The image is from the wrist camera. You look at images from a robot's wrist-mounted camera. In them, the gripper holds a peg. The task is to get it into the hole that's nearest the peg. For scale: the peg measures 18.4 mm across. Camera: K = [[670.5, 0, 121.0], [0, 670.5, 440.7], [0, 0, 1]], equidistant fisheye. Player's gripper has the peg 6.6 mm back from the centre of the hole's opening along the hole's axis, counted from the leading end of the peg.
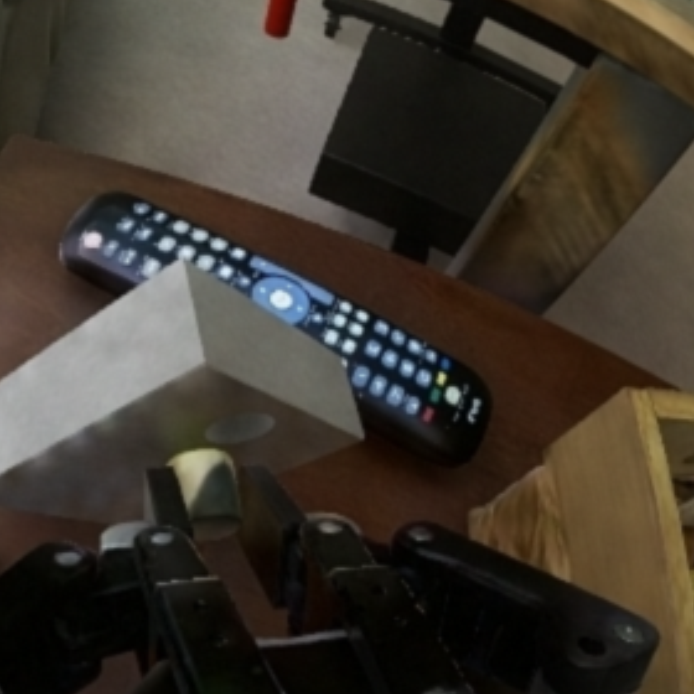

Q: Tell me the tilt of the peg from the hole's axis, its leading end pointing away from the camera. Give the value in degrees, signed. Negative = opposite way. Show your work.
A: If it were straight, the peg would be seen about 70° from end-on
It's seen about 64° from end-on
Its tail end leans 70 - 64 = 6° toward the camera, so its leading end points away from the camera
=> 6

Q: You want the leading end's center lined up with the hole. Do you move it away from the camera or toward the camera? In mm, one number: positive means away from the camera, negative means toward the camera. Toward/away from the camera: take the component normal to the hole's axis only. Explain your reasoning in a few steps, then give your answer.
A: Leading end at (198, 462), hole at (239, 428)
Gap along the axis ≈ 6.6 mm
Pushed straight in, it lands at (194, 440)
Its miss has a component of 3.0 px away from the camera
Scale that way ≈ 1.37 px/mm
Offset = 3.0 / 1.37 = 2.2 mm
=> -2.2

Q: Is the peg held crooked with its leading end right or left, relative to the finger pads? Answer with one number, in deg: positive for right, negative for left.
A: -2
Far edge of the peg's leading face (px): (201, 476)
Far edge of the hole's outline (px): (240, 441)
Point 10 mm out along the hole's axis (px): (246, 463)
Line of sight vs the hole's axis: 68°
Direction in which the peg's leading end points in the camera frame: [-0.08, -0.87, 0.48]
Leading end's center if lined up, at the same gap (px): (244, 451)
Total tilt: 7°
